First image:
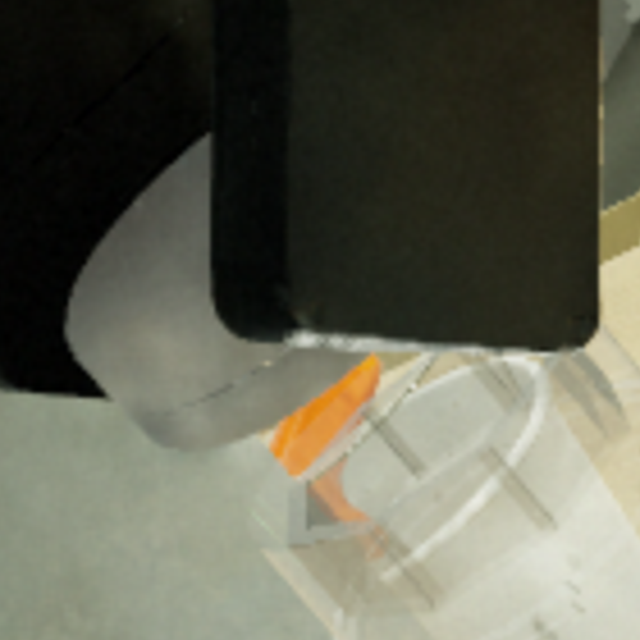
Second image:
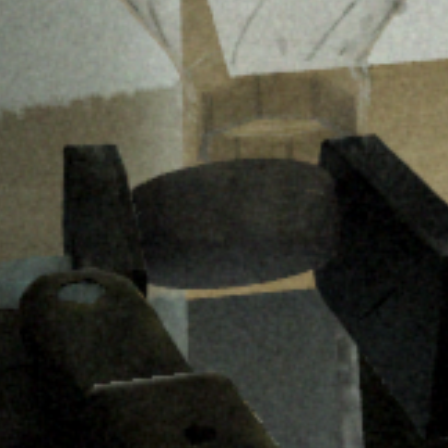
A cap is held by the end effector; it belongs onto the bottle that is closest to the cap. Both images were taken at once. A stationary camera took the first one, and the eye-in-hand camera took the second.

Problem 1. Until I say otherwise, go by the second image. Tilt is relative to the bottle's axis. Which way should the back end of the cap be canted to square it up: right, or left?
It should be canted left.
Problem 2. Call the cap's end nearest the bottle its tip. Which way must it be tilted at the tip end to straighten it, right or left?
right
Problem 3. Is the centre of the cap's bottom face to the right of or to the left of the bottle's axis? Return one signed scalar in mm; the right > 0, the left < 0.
-6.5
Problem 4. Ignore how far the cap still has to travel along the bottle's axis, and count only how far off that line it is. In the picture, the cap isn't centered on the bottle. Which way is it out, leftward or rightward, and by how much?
Leftward, 6.5 mm
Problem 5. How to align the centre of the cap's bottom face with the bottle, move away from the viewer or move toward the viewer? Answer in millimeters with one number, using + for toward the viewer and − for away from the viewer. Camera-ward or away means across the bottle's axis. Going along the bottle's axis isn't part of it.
-5.5
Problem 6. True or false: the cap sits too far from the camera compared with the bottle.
False
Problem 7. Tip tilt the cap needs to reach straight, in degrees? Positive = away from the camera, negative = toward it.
+7°
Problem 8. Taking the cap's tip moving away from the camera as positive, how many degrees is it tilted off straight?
-7°
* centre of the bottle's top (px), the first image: (417, 425)
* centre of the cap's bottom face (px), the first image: (304, 302)
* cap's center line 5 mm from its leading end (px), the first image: (254, 247)
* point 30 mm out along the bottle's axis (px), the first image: (91, 40)
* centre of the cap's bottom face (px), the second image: (225, 192)
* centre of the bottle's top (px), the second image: (275, 149)
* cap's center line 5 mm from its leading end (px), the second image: (230, 231)
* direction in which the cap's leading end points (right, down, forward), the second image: [-0.08, -0.94, 0.33]
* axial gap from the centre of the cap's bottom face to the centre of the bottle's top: 8.2 mm
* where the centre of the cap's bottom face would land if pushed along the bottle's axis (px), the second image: (223, 133)
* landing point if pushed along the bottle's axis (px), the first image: (384, 396)
